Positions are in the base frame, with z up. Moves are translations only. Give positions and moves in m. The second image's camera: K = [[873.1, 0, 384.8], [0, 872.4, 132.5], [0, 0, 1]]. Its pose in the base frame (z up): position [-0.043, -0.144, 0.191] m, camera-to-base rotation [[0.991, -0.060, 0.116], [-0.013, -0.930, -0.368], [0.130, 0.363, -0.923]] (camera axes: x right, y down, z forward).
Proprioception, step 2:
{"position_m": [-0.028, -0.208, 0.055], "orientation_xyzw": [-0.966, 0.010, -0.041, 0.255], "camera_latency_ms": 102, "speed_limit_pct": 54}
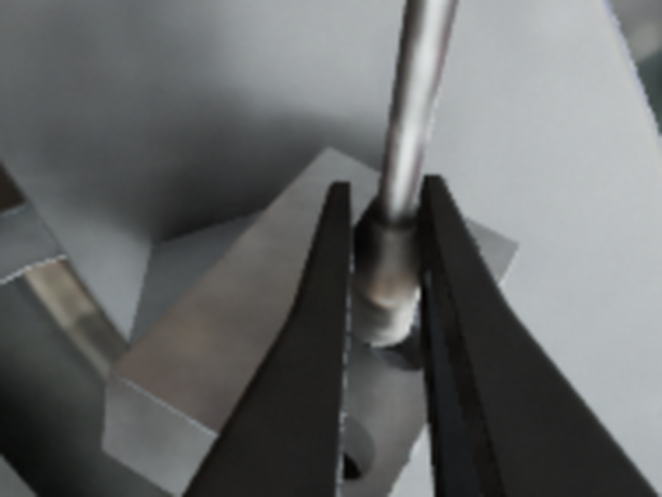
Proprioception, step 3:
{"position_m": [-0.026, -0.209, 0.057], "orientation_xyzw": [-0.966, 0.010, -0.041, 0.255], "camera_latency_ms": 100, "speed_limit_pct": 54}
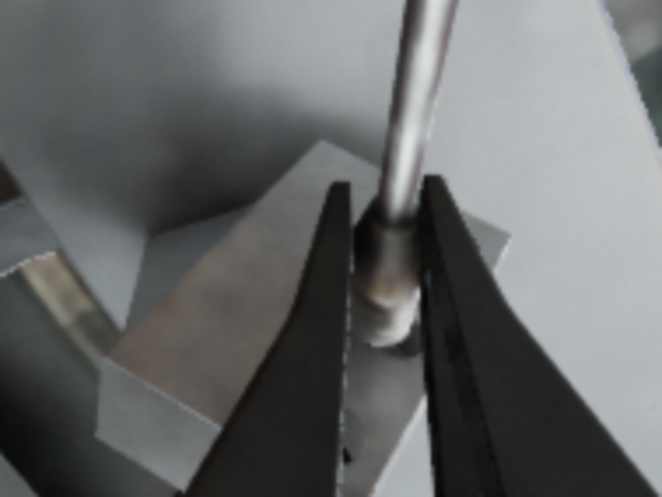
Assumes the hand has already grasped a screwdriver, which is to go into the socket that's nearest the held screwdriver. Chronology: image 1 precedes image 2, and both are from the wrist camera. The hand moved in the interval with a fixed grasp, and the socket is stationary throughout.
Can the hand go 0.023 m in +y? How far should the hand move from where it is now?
[0.000, 0.023, 0.000]
